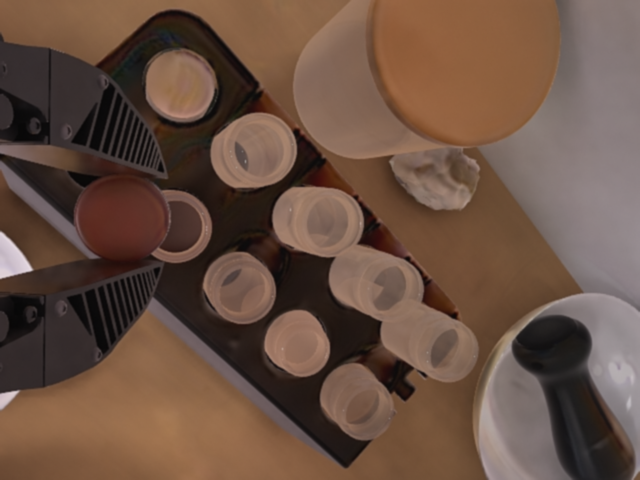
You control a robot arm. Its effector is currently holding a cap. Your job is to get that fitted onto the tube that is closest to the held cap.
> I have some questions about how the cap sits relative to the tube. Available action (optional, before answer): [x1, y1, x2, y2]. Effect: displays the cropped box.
[0, 60, 320, 380]
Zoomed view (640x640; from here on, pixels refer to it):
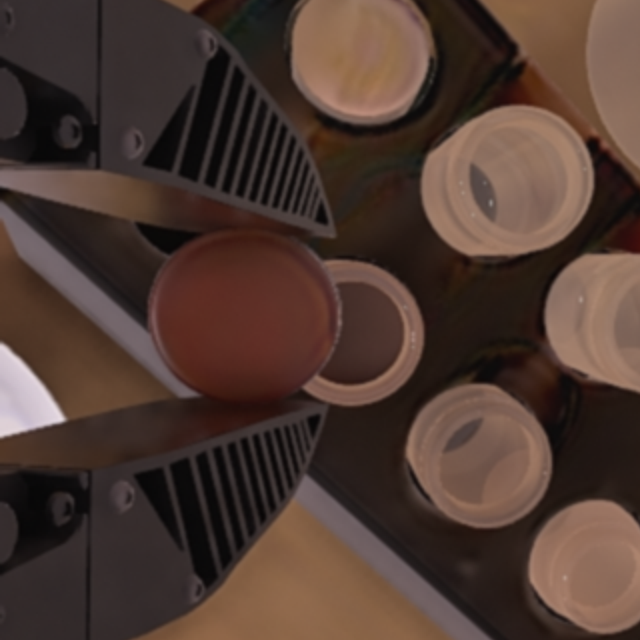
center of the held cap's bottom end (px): (251, 313)
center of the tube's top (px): (353, 337)
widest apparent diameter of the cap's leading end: 185 px
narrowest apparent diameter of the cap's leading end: 172 px
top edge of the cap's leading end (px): (248, 225)
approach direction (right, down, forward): [-0.30, -0.09, 0.95]
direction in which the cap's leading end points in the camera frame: [-0.29, -0.08, 0.95]

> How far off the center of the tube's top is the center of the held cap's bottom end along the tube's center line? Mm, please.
Unclear from nearly end-on: probably 0 to 14 mm. A look from the side would help.
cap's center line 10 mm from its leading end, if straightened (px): (248, 316)
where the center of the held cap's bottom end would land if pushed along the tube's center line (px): (253, 311)

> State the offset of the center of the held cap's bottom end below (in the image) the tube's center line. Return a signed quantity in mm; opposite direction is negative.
-5

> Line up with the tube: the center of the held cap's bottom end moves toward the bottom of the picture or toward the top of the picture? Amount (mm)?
5 mm down

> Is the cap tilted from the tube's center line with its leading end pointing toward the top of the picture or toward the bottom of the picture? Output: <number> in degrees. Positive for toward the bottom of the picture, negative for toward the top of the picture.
1
